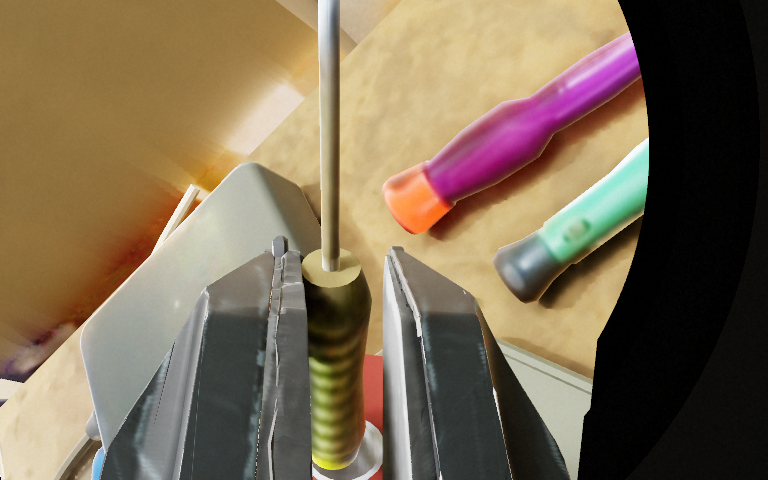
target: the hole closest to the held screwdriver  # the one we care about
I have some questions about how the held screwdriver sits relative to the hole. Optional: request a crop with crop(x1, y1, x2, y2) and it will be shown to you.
crop(220, 230, 470, 480)
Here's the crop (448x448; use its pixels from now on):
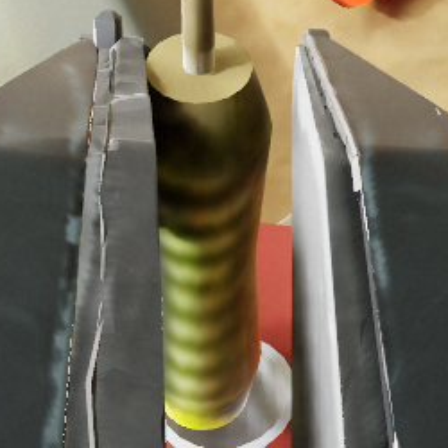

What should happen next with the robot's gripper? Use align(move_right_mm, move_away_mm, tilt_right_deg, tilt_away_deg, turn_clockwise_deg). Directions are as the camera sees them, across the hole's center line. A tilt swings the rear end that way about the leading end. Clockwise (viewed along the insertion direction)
align(1.7, 0.1, -2, 0, 0)
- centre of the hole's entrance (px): [222, 393]
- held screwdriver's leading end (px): [204, 392]
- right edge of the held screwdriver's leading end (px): [250, 389]
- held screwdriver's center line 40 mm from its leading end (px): [199, 69]
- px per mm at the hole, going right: 10.9
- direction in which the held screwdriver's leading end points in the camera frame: [-0.03, 0.76, 0.65]
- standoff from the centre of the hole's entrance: 0 mm
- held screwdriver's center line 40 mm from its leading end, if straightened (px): [182, 69]
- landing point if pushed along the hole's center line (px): [204, 395]
